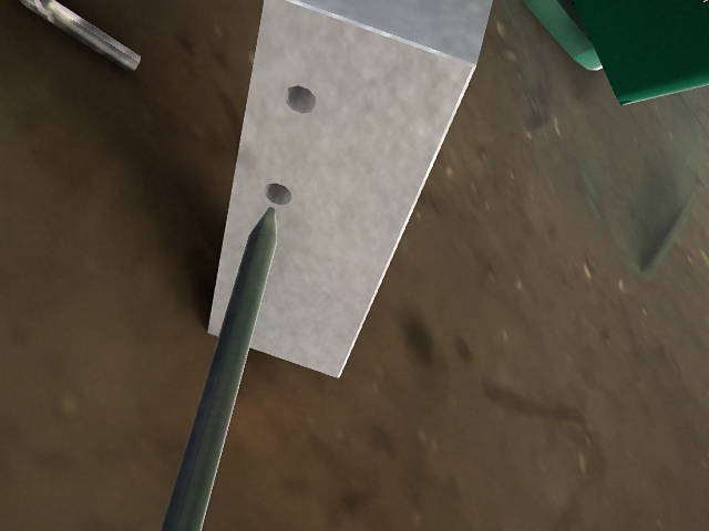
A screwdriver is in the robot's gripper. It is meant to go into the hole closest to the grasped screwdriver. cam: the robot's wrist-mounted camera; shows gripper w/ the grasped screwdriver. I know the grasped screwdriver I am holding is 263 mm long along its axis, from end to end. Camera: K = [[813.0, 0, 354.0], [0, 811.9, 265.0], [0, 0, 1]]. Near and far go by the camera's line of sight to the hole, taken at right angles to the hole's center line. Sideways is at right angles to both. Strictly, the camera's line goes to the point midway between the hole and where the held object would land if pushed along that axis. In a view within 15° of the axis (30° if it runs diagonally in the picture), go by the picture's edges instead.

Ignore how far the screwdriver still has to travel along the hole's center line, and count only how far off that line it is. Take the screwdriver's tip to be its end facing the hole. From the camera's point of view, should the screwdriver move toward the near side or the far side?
Toward the far side.

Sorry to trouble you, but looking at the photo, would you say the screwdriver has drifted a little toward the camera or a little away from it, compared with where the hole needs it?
toward

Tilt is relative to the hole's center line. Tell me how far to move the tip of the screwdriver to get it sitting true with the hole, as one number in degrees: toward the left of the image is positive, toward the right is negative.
-5.6°

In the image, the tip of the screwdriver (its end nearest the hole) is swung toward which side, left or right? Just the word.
left

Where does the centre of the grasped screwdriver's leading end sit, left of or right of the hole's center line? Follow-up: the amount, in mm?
0 mm

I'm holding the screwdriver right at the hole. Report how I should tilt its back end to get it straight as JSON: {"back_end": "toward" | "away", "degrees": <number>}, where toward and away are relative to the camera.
{"back_end": "away", "degrees": 5.5}

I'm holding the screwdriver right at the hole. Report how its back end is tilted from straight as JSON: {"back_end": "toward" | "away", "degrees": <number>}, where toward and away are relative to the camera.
{"back_end": "toward", "degrees": 5.5}
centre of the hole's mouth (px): [277, 194]
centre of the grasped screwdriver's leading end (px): [271, 210]
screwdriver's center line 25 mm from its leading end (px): [246, 295]
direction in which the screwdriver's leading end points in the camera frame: [0.12, -0.71, 0.69]
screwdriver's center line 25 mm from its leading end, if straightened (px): [232, 297]
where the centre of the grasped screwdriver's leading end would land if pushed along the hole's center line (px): [281, 187]
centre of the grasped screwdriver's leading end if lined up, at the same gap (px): [267, 217]
